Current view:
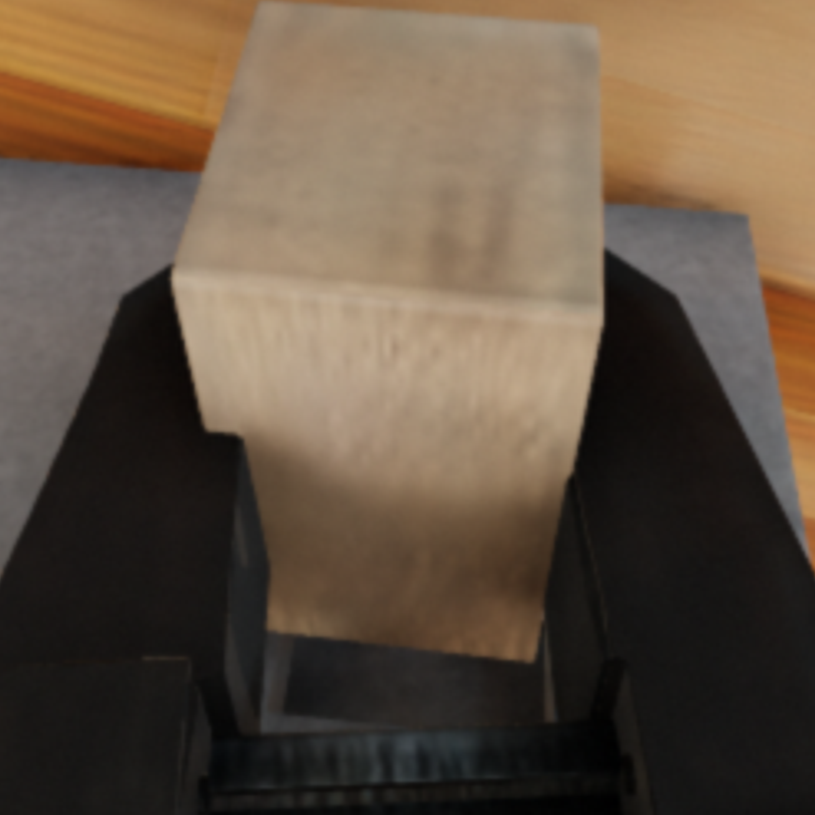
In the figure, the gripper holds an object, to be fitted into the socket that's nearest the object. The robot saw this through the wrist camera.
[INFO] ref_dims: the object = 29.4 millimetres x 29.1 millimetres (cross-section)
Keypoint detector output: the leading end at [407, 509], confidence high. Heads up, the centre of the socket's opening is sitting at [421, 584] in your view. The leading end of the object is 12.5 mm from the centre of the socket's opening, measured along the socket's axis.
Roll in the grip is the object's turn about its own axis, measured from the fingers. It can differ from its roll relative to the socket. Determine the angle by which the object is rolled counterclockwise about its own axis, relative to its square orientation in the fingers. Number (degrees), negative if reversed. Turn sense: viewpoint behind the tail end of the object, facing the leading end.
-8.5
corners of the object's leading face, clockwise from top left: [301, 377], [543, 402], [534, 666], [249, 632]
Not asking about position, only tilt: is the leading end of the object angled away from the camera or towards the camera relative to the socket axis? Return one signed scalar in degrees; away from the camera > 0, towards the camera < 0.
5.1
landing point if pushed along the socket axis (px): [406, 567]
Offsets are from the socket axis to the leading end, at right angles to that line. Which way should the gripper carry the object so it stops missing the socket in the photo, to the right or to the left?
It should carry it to the right.
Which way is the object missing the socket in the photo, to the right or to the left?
It's missing it to the left.
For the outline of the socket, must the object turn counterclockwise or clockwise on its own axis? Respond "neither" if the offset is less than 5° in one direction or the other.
neither
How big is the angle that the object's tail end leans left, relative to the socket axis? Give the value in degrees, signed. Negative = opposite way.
0.2
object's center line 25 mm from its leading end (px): [407, 389]
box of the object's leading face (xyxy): [249, 377, 543, 666]
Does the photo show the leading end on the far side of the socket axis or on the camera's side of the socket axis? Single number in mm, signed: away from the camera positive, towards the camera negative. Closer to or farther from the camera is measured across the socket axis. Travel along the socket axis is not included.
2.0
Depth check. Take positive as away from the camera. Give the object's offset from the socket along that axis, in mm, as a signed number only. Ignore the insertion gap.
+2.0
